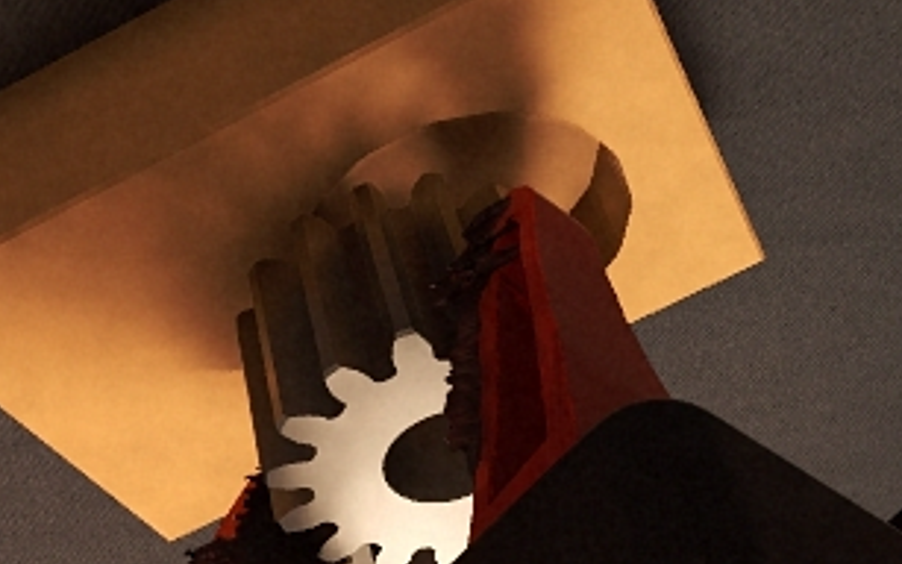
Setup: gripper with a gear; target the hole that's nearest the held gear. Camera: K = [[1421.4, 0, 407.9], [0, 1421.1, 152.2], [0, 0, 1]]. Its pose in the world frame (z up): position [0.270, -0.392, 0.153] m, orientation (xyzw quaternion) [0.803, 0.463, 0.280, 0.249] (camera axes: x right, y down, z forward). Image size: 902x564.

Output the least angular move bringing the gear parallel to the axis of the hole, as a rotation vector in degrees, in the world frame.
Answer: [2, 5, 0]
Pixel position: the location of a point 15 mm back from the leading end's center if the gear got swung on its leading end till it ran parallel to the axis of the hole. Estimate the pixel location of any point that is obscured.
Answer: (430, 396)
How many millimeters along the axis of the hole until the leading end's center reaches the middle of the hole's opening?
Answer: 4.4 mm
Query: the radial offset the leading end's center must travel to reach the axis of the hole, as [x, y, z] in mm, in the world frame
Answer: [-0.1, 10.5, 0.0]
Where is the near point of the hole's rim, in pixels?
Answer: (433, 122)
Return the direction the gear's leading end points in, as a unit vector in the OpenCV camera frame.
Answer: [-0.21, -0.59, 0.78]
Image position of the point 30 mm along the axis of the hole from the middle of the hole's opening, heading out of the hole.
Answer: (534, 430)
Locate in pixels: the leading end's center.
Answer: (403, 303)
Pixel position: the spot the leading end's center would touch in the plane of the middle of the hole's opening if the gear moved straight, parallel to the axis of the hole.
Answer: (396, 278)
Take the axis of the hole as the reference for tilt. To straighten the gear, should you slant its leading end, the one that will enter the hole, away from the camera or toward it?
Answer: toward
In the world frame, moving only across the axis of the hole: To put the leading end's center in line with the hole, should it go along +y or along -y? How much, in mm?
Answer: 10.5 mm +y
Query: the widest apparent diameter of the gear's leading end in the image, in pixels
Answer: 333
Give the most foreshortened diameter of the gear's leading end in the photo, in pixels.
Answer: 239
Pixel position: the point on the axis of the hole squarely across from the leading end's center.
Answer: (476, 267)
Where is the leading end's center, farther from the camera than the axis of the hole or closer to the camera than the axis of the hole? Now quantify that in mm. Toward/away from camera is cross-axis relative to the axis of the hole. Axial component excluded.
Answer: 2.3 mm farther
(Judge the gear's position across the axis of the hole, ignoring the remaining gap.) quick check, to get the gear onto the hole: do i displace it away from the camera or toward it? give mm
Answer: toward the camera, 2.3 mm
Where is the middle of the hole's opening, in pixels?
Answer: (468, 242)
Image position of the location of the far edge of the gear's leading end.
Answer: (440, 408)
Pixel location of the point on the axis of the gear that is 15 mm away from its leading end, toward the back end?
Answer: (429, 389)
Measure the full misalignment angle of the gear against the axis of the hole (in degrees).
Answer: 5
